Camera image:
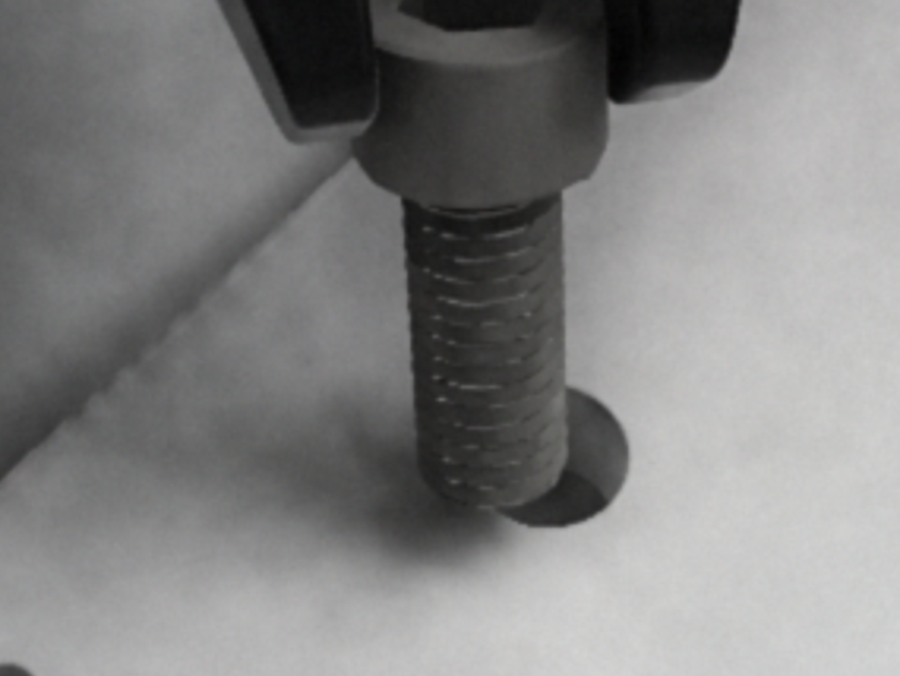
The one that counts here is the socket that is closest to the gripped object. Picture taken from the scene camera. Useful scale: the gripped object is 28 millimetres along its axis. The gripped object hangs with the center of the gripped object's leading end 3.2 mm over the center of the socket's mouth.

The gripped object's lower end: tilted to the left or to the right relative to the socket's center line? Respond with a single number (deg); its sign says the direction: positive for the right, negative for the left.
3
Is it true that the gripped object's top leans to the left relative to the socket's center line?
yes
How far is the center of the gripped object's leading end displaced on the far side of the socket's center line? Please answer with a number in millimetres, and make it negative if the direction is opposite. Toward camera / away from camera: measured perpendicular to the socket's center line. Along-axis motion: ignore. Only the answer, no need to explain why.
-2.6
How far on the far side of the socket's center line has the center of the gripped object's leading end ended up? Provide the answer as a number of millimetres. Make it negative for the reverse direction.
-2.6
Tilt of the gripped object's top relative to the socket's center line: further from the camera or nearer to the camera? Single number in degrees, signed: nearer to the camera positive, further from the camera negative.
-20
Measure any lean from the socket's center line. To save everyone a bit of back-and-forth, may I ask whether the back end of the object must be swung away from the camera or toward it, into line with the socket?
Toward
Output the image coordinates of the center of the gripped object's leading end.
(492, 463)
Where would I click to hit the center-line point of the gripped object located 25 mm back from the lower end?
(476, 58)
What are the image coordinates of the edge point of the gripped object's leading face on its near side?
(488, 515)
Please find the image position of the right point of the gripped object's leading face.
(568, 463)
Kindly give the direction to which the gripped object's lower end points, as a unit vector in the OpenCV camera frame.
[0.04, 0.89, 0.45]
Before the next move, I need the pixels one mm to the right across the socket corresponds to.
17.8
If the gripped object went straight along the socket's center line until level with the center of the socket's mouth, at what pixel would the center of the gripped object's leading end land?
(492, 492)
